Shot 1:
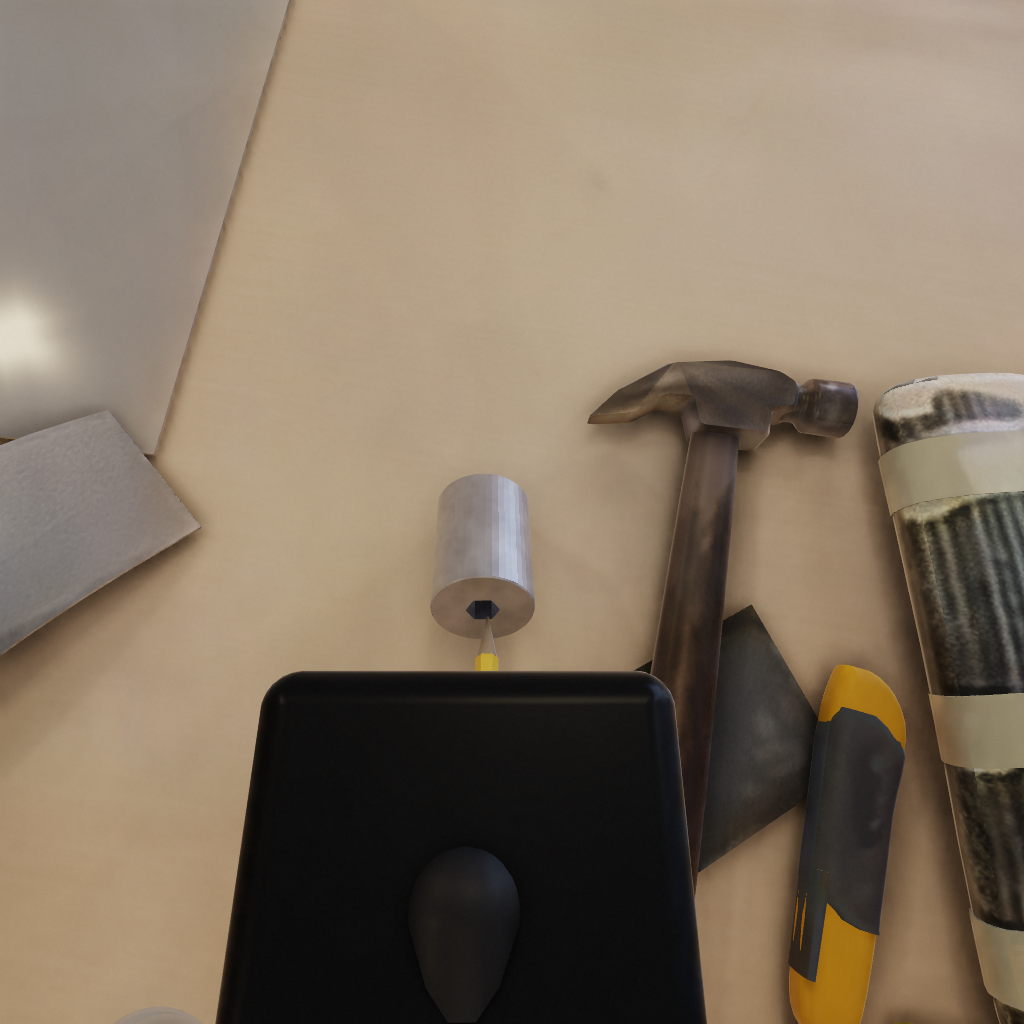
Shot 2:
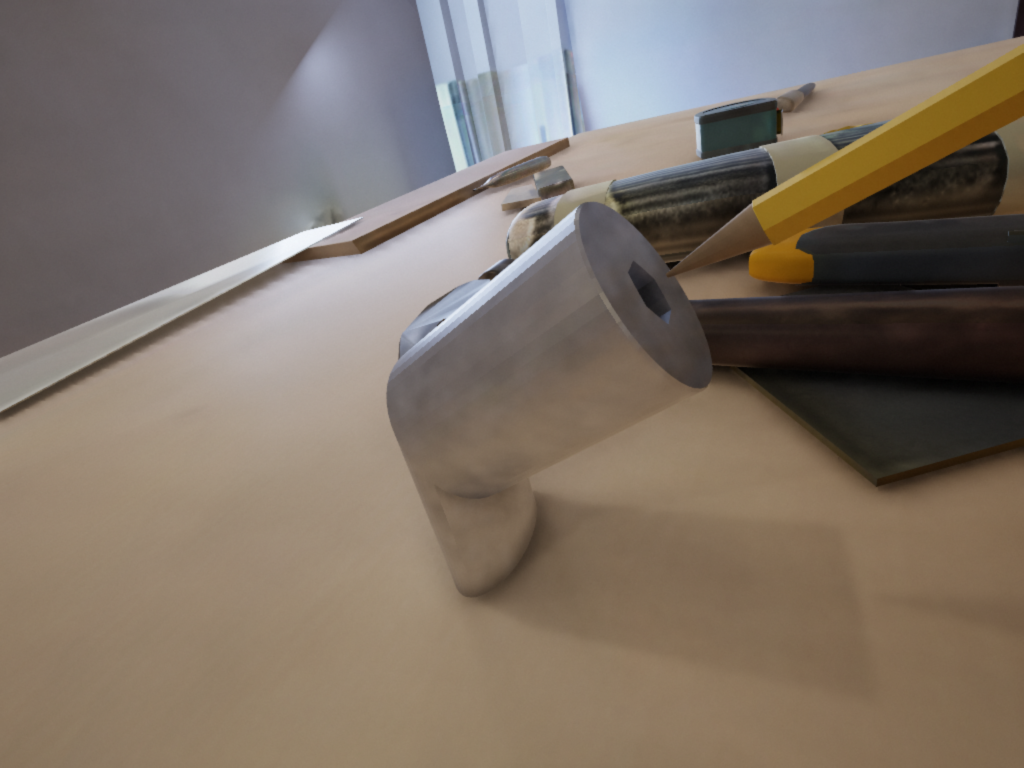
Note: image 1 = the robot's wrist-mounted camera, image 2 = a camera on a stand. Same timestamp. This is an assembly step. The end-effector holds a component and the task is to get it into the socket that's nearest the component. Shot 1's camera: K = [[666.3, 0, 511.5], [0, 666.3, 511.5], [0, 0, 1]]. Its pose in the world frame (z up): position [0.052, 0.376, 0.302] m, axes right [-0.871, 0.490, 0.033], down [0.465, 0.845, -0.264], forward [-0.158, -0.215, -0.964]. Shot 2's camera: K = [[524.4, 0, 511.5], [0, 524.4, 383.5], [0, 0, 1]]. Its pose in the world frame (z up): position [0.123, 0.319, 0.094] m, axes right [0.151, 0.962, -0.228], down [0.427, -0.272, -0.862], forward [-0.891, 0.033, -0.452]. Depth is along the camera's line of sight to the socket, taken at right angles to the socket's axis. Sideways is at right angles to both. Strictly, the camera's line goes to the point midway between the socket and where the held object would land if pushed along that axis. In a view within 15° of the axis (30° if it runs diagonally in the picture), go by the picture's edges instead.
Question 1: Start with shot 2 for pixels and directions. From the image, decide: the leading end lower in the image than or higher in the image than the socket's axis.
higher
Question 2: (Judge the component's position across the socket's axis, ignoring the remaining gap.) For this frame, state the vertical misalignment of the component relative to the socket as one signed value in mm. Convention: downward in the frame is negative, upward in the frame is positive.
+0.7 mm
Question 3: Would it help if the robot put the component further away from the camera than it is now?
No
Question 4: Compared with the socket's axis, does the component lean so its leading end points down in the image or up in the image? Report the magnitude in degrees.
5.0° up
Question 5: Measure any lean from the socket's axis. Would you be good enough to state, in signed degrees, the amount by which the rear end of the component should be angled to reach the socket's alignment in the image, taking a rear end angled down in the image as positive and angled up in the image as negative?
-5.0°
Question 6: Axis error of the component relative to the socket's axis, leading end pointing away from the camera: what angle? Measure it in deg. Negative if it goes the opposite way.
-0.5
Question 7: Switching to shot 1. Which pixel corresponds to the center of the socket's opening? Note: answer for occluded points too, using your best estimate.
(482, 610)
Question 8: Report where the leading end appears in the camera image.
(487, 617)
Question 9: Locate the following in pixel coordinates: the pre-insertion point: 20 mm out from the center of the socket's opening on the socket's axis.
(482, 658)
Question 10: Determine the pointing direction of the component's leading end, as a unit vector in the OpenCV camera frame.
[-0.01, -0.77, 0.64]
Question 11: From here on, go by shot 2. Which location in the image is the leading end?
(667, 275)
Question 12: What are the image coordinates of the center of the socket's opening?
(650, 291)
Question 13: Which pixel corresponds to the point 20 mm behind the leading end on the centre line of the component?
(789, 208)
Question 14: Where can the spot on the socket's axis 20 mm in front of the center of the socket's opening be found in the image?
(763, 217)
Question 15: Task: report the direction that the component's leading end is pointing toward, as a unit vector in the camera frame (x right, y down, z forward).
[-0.74, 0.38, 0.56]
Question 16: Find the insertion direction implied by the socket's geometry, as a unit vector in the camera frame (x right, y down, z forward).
[-0.69, 0.45, 0.57]
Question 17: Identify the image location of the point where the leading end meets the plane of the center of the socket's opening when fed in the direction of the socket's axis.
(650, 286)
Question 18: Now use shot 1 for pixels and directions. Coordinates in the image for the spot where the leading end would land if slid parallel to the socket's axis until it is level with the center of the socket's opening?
(487, 609)
